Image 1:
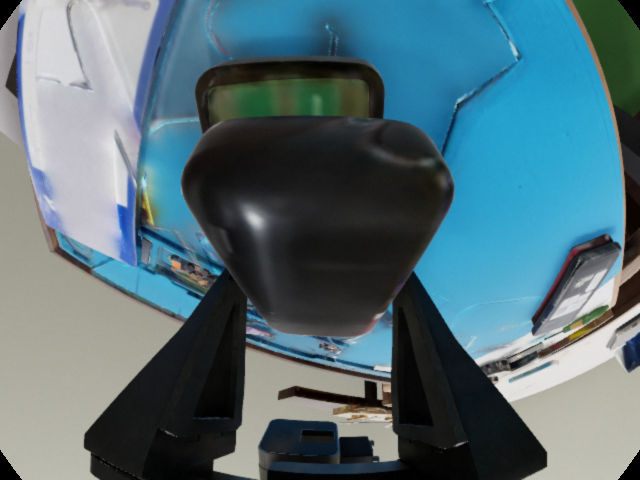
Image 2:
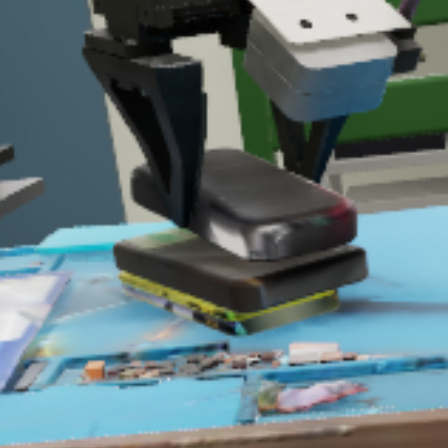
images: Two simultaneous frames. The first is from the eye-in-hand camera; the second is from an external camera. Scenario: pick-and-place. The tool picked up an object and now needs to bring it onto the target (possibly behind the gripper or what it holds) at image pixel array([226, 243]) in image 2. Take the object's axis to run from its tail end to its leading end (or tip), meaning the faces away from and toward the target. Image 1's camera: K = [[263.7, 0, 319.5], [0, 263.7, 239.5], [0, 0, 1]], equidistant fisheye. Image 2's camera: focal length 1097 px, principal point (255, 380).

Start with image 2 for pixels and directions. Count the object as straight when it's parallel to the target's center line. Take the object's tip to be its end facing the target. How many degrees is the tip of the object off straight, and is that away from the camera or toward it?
8°, away from the camera
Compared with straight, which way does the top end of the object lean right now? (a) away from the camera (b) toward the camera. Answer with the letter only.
b
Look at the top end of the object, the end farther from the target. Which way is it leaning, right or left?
Right
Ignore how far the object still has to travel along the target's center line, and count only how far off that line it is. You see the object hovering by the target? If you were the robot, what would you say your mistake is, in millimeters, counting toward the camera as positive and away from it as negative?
-3.5 mm
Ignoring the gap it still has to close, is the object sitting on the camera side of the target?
No
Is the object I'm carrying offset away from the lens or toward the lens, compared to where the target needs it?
It's offset away from the lens.
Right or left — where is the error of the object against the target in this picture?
Right
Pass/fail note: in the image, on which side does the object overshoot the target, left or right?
Right
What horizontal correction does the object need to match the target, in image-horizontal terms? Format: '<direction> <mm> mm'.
left 6.5 mm
